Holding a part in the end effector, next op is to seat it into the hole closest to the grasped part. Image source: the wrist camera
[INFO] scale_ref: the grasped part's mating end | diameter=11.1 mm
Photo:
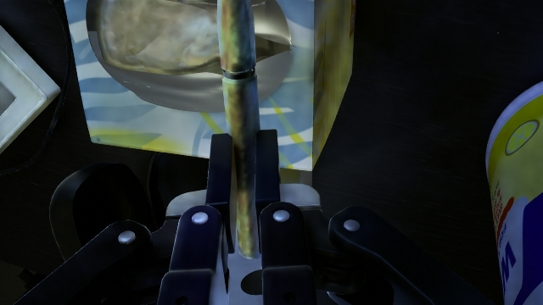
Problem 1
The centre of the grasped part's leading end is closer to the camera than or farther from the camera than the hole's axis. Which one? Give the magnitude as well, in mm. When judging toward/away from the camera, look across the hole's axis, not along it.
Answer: 2.8 mm closer

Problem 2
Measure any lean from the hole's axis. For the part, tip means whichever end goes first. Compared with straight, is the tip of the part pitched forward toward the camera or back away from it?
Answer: The tip is pitched back away from the camera.

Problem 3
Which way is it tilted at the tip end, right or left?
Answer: left
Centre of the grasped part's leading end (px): (253, 251)
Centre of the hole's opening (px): (260, 281)
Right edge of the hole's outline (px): (279, 277)
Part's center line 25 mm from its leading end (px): (249, 198)
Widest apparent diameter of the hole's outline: 40 px
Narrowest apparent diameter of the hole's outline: 25 px
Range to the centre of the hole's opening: 23.1 cm
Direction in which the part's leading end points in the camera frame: [0.04, 0.86, 0.52]
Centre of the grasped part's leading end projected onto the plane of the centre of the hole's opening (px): (261, 286)
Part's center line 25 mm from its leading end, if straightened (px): (240, 195)
